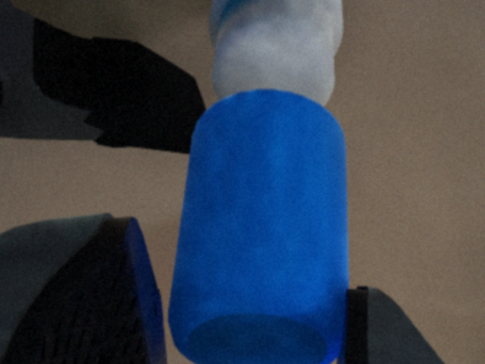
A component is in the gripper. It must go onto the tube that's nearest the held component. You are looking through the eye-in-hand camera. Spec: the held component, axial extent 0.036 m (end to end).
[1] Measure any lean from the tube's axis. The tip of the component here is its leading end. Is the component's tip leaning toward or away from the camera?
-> It's leaning toward the camera.

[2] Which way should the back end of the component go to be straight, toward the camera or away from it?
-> Toward the camera, by 6°.

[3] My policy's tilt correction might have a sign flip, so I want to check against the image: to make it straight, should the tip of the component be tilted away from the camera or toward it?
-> The tip should be tilted away from the camera.
